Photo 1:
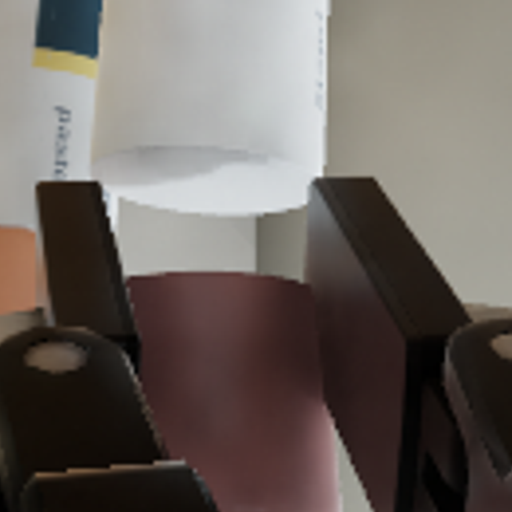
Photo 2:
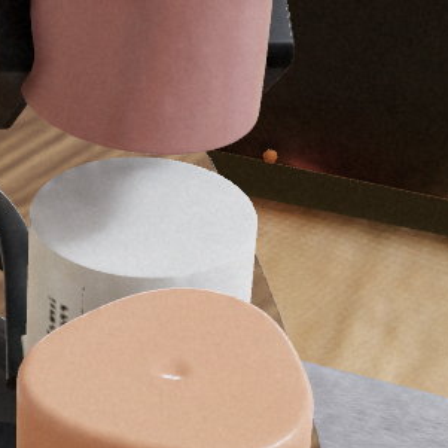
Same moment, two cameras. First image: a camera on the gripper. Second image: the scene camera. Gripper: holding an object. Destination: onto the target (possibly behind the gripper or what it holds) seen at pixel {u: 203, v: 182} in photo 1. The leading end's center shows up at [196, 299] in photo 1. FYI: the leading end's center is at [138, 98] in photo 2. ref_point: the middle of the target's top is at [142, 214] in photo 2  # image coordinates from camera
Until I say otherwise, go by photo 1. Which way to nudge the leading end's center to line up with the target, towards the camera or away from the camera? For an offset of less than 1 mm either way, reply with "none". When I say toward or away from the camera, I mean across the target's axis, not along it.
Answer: Away

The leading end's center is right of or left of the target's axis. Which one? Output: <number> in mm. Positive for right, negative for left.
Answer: 0

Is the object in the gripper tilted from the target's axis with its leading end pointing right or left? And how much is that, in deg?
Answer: 6° left

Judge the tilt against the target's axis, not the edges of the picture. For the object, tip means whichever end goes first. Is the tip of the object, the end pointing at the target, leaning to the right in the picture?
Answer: No
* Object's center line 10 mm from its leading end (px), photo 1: [200, 390]
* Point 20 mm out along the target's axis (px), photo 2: [151, 63]
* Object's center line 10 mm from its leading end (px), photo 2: [151, 19]
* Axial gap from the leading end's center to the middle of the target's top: 14 mm
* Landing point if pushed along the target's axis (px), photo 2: [133, 203]
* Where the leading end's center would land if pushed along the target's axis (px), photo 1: [203, 176]

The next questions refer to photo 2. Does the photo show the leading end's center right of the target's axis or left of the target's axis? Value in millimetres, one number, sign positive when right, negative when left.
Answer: -1

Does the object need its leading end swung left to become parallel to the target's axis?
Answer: No

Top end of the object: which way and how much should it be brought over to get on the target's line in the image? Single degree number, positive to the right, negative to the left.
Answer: -5°
